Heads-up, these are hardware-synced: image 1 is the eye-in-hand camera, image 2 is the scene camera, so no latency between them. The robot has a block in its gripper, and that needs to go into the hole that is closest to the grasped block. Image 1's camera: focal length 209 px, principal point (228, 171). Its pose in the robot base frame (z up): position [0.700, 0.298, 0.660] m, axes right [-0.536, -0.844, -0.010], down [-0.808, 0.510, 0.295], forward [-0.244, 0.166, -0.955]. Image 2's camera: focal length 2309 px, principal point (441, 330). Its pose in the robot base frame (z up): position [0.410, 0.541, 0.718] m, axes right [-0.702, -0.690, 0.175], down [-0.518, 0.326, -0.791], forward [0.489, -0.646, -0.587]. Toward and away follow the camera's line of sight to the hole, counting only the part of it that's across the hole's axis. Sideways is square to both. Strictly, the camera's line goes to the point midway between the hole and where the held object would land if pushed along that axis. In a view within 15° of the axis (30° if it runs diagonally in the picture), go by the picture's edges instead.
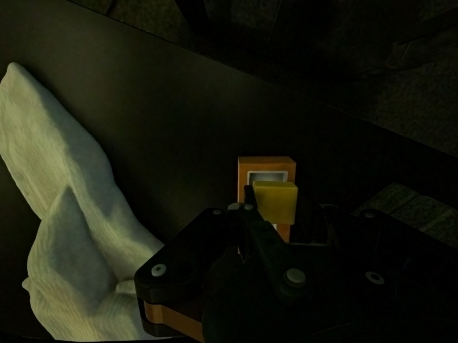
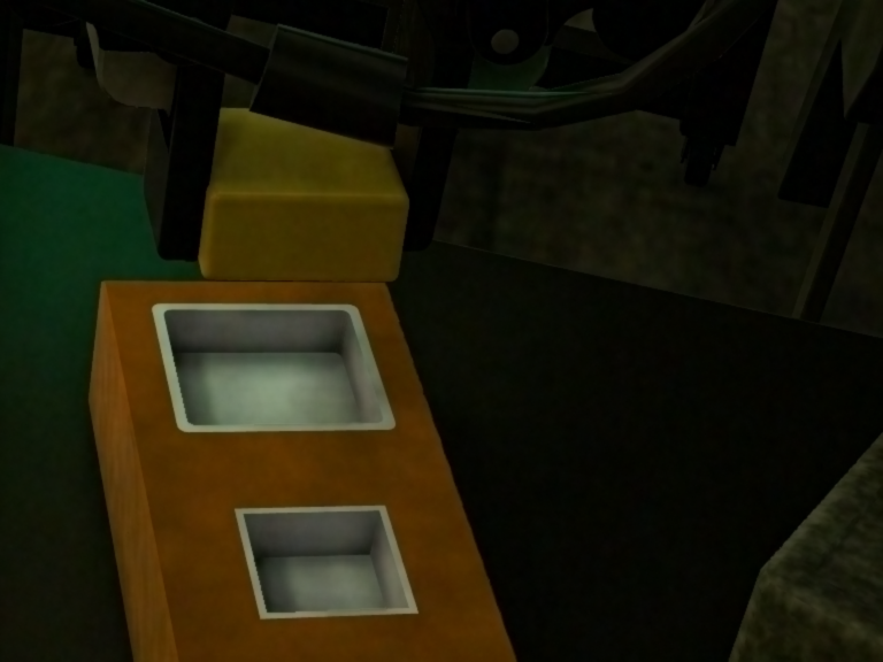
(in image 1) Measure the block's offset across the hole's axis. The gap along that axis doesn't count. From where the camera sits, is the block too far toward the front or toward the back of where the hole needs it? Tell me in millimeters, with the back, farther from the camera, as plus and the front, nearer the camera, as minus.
-1.8 mm
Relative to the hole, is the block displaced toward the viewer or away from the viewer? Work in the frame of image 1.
Toward the viewer
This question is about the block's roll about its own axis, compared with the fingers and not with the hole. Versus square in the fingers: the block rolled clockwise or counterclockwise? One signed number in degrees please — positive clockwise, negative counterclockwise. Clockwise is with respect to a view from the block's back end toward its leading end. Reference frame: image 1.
1
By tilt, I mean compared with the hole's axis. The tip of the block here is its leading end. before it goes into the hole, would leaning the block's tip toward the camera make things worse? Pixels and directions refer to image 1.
no
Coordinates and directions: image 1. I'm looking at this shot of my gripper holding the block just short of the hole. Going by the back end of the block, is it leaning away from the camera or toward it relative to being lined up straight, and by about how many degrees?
Toward the camera, 4°
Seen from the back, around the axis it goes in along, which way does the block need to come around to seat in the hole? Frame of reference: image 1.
Counterclockwise
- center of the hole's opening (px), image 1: (266, 188)
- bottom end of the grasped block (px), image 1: (271, 198)
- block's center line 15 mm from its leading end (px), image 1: (274, 205)
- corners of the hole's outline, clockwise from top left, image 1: (249, 172), (285, 172), (283, 203), (248, 203)
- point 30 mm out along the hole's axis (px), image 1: (272, 202)
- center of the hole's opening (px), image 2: (271, 365)
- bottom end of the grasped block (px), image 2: (287, 235)
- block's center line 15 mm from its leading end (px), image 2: (297, 155)
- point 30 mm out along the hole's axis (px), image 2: (295, 221)
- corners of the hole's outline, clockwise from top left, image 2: (162, 309), (348, 310), (384, 423), (188, 425)
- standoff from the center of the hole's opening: 26.0 mm
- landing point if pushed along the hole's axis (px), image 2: (266, 359)
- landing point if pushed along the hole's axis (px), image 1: (266, 186)
